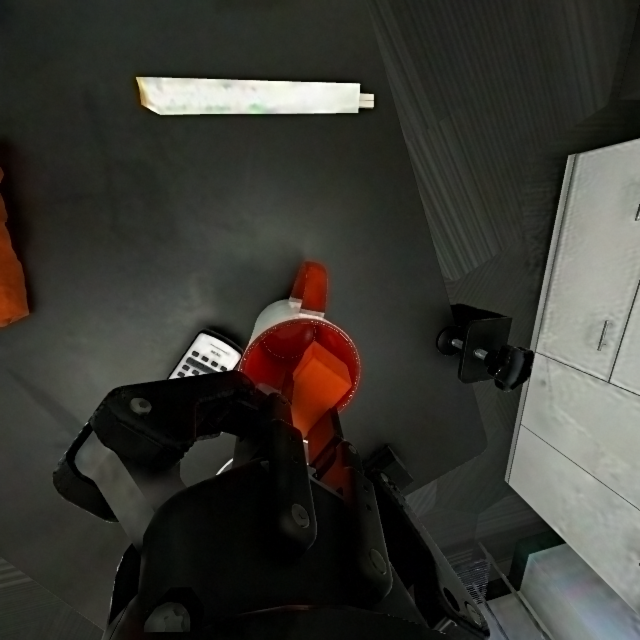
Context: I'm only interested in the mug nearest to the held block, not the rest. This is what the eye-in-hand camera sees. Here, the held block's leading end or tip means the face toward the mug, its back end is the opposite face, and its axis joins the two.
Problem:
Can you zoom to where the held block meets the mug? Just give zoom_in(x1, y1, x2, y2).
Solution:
zoom_in(210, 240, 400, 430)
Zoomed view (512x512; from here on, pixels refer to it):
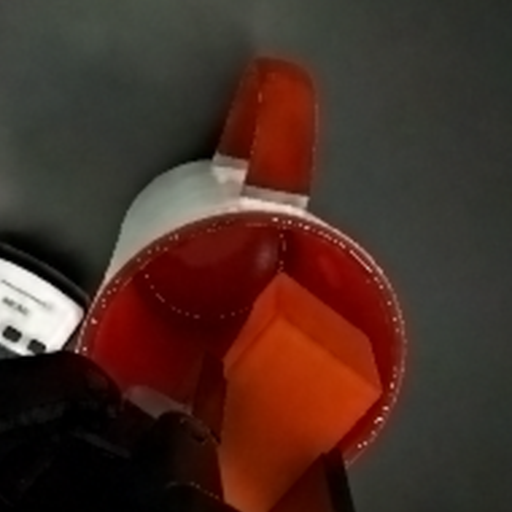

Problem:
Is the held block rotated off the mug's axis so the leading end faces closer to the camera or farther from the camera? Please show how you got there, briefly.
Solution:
Leading end at [251, 389]
30 mm back along its center line: [244, 453]
If it were straight, that would be at [271, 456]
The difference has a component of 9.7 px closer to the camera
At about 3.87 px/mm, that's 9.7 / 3.87 = 2.5 mm
Its back end leans asin(2.5 / 30) = 5° that way, so its leading end points farther from the camera
Answer: Farther

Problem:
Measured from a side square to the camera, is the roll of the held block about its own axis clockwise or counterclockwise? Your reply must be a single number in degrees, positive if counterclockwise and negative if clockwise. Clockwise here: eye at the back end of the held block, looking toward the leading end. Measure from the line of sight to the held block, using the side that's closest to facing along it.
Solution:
-32

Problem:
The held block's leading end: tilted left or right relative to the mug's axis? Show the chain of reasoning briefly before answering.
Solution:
Leading end at [251, 389]
30 mm back along its center line: [244, 453]
If it were straight, that would be at [271, 456]
The difference has a component of 25.2 px left
At about 4.57 px/mm, that's 25.2 / 4.57 = 5.5 mm
Its back end leans asin(5.5 / 30) = 11° that way, so its leading end points right
Answer: Right
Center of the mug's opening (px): [248, 371]
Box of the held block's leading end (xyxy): [136, 268, 370, 500]
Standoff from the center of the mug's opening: 9.6 mm
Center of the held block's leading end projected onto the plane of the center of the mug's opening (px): [246, 371]
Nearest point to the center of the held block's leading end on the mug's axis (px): [253, 389]
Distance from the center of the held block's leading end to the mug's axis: 0.5 mm
